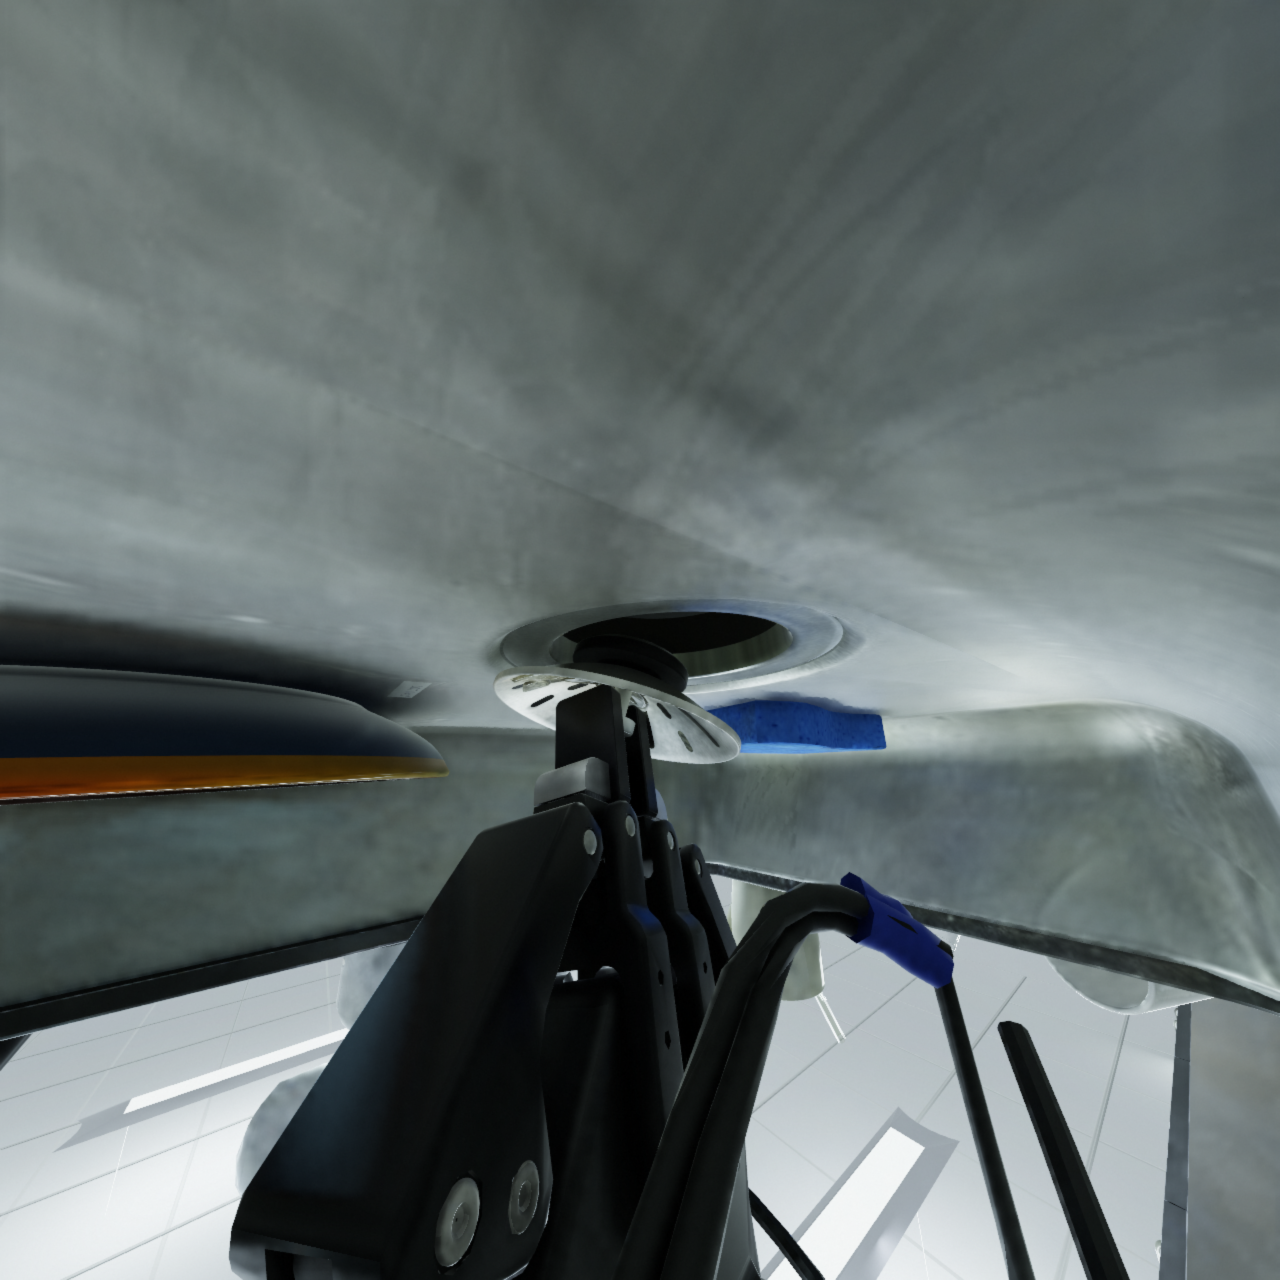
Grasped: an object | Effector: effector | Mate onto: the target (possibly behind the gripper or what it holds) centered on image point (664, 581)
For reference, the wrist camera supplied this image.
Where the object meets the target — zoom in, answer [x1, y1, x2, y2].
[310, 390, 770, 850]
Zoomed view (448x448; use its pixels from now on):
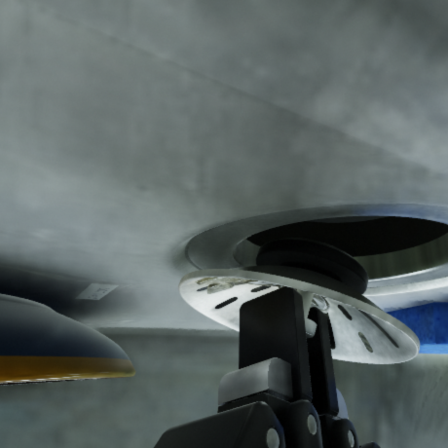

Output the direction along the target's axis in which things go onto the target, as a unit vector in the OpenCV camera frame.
[-0.03, -0.95, 0.30]

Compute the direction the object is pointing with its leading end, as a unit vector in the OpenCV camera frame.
[0.24, -0.87, 0.43]

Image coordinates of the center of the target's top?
(345, 186)

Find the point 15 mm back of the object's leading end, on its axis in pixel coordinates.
(304, 297)

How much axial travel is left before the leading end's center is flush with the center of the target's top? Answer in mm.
30.4 mm

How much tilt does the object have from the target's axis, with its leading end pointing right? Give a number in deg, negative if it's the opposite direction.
+15

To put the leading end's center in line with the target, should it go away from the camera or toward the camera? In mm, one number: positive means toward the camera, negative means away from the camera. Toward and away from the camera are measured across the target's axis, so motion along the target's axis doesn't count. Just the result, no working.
-1.2

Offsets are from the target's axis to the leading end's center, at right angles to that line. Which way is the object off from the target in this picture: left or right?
left

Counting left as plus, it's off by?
13.0 mm

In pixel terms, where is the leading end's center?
(314, 260)

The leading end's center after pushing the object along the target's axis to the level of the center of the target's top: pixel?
(312, 186)

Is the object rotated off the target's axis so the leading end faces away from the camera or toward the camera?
Away

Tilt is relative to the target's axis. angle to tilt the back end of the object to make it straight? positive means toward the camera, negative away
-10°
